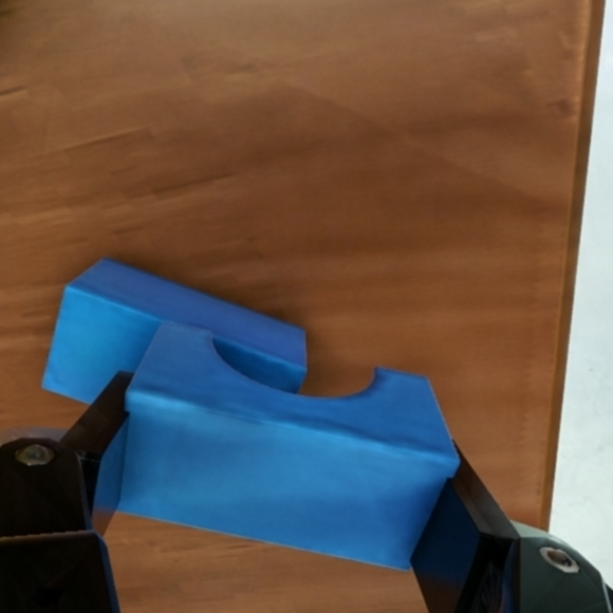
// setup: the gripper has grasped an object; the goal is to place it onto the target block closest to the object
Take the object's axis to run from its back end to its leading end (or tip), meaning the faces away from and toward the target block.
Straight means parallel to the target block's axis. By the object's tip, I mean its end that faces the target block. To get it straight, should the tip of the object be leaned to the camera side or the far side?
Lean it 5° to the far side.
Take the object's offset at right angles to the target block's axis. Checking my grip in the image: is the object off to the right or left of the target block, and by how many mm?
Right, 26.8 mm
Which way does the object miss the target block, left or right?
right
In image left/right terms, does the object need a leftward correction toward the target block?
Yes
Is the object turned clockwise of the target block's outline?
No.
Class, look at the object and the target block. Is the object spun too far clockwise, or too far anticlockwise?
anticlockwise
